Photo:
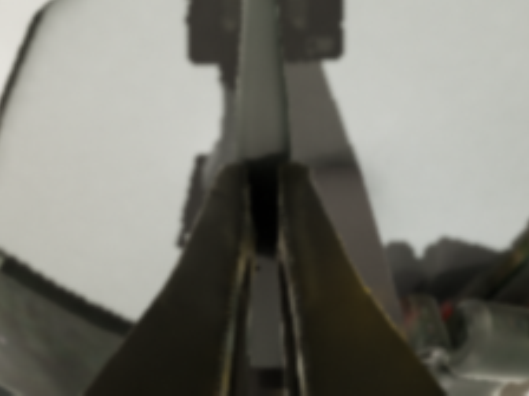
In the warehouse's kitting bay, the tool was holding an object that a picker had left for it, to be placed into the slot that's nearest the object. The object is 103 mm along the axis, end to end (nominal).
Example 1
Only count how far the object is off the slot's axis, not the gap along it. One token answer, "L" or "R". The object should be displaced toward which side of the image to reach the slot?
R
